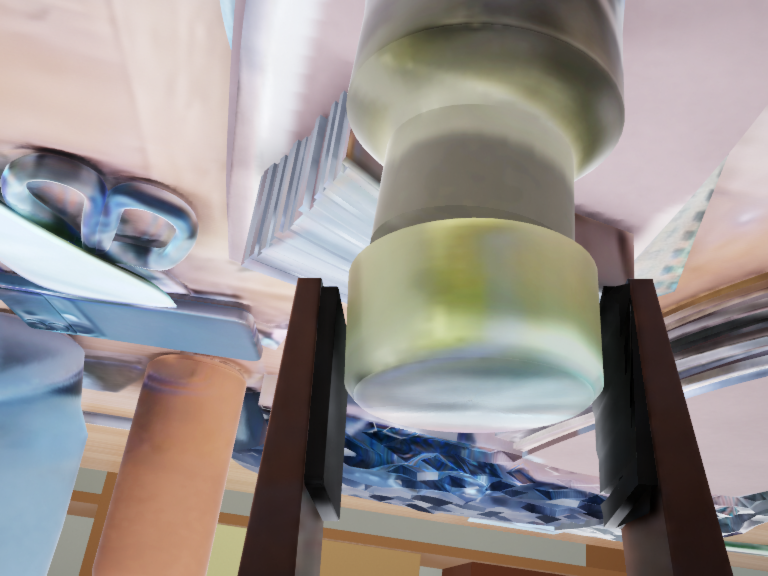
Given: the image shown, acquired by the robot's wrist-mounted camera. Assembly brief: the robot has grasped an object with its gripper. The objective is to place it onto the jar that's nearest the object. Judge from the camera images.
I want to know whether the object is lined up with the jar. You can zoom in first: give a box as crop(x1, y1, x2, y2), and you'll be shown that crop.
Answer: crop(210, 140, 600, 530)
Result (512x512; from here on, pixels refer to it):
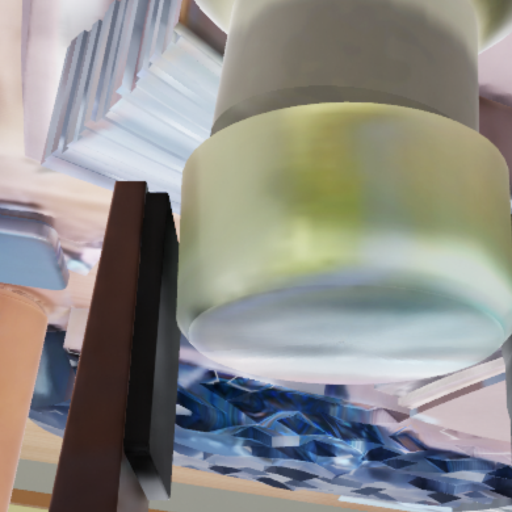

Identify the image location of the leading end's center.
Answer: [342, 189]

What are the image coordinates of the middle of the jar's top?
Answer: [341, 155]

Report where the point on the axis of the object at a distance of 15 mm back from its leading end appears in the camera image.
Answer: [344, 286]

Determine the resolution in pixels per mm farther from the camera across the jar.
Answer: 3.2

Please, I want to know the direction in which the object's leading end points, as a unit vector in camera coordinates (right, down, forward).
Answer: [0.03, -0.90, 0.44]

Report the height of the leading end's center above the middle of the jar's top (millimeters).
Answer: 4.1

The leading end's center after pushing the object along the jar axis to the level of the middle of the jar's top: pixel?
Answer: [344, 164]

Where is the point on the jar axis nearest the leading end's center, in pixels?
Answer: [339, 181]

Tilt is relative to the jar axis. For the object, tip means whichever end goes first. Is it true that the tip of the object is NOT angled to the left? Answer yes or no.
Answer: no

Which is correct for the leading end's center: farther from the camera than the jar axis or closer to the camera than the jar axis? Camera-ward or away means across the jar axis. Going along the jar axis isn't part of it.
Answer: Farther

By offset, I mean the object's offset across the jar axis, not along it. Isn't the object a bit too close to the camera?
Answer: No

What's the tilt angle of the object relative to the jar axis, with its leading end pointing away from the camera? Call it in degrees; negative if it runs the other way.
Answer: 1
